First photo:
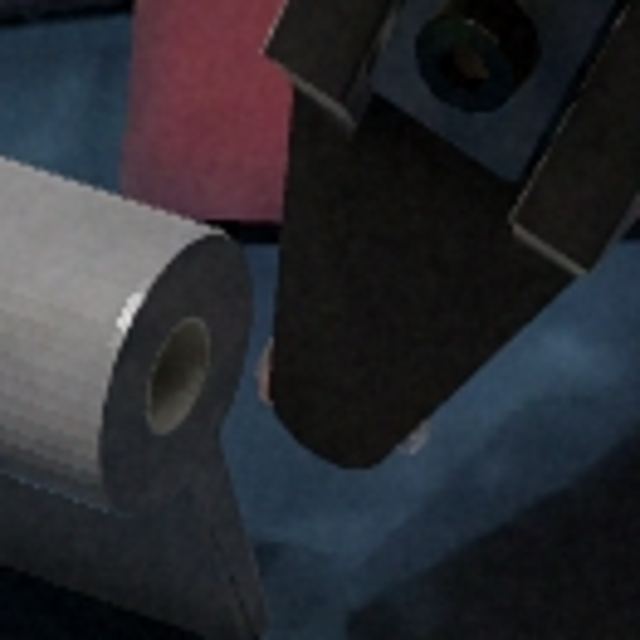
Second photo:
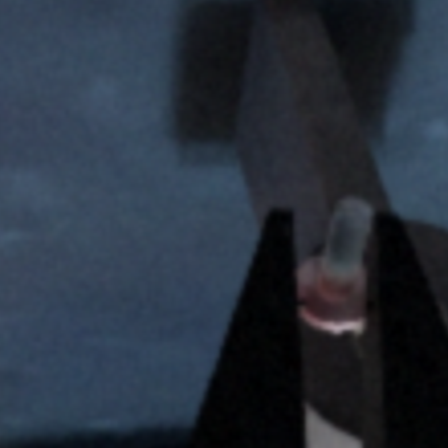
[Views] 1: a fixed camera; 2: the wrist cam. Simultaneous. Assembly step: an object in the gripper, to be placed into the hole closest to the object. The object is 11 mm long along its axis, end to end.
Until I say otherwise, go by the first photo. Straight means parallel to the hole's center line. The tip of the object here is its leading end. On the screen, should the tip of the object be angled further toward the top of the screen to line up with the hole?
No

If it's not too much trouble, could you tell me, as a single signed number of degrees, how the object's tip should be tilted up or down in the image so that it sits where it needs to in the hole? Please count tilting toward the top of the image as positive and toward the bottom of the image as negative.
-11.5°

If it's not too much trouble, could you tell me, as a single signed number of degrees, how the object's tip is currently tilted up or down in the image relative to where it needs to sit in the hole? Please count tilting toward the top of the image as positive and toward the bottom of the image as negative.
+11.5°

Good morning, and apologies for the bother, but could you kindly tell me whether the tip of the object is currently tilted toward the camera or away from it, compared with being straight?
Toward

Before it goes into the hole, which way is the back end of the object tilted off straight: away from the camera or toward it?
The back end is tilted 7.3° away from the camera.

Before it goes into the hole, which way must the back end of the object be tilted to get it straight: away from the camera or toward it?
The back end must be tilted 7.3° toward the camera.

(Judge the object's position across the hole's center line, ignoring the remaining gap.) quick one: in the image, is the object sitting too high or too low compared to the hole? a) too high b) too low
a

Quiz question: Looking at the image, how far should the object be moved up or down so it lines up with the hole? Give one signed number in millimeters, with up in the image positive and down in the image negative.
-3.4 mm

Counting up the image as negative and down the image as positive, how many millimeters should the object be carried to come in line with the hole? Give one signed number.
+3.4 mm

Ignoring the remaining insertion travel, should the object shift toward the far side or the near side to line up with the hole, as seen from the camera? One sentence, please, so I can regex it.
It should shift toward the near side.

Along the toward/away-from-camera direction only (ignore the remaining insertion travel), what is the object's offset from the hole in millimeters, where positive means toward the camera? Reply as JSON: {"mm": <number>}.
{"mm": -4.1}

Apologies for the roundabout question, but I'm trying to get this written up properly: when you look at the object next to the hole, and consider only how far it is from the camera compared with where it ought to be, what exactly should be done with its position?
Move it closer to the camera
